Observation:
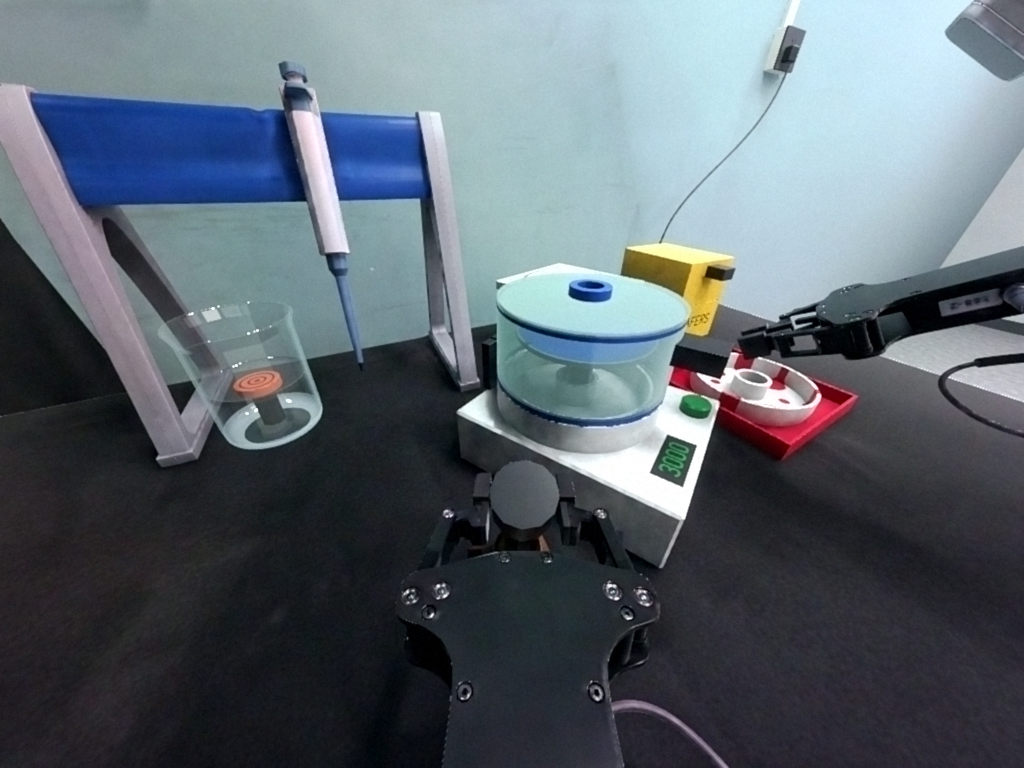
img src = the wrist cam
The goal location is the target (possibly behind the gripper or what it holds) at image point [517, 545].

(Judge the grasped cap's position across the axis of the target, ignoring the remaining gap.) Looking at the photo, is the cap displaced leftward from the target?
No
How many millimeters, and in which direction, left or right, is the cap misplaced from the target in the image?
2.1 mm, right
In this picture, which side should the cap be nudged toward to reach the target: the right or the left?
It should be nudged toward the left.
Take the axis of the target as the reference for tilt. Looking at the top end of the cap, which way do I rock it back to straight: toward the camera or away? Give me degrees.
Away from the camera, 20°
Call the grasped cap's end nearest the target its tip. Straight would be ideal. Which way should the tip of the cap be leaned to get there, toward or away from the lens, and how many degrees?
Toward the lens, 20°
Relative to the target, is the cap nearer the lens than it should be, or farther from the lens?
Farther
